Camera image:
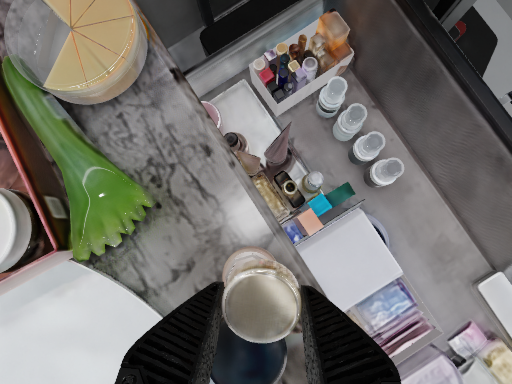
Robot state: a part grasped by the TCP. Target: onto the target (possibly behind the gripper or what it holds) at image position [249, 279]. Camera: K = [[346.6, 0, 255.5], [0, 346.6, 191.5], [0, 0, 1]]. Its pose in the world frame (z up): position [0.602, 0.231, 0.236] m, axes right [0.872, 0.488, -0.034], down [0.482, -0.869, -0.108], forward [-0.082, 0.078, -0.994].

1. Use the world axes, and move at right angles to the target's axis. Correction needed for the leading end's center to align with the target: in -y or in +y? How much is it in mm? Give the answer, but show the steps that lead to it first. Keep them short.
Move right ≈ -7.8 mm, along [0.87, 0.49, 0.00]
Move down in the image ≈ -0.5 mm, along [0.49, -0.87, 0.00]
y: -7.8 × 0.49 + -0.5 × -0.87 = -3.4 mm
Final answer: 3.4 mm -y

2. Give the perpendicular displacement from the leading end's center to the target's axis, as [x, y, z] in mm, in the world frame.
[-7.0, -3.3, 0.0]

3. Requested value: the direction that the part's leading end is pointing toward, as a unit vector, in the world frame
[-0.13, 0.24, -0.96]

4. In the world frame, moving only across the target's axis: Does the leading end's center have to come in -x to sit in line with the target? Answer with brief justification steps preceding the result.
Move right ≈ -7.8 mm, along [0.87, 0.49, 0.00]
Move down in the image ≈ -0.5 mm, along [0.49, -0.87, 0.00]
x: -7.8 × 0.87 + -0.5 × 0.49 = -7.0 mm
Final answer: yes

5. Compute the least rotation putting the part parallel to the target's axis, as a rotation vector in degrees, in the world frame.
[-14, -7, 0]

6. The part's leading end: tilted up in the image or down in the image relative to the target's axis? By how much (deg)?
16° up

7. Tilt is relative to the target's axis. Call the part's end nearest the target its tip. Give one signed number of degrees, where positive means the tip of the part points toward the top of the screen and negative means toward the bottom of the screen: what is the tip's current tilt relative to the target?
16

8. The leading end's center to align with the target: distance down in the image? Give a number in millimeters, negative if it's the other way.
-0.5

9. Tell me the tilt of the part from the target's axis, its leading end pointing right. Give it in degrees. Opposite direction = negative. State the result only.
1
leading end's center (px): (262, 293)
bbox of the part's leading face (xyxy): [225, 258, 299, 327]
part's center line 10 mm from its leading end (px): (261, 304)
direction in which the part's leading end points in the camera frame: [0.04, -0.17, 0.98]

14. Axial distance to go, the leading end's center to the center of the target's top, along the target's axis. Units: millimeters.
Hard to tell from nearly end-on: probably 24 to 46 mm. A side view would settle it.
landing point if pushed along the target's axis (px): (263, 280)
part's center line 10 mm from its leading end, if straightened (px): (261, 297)
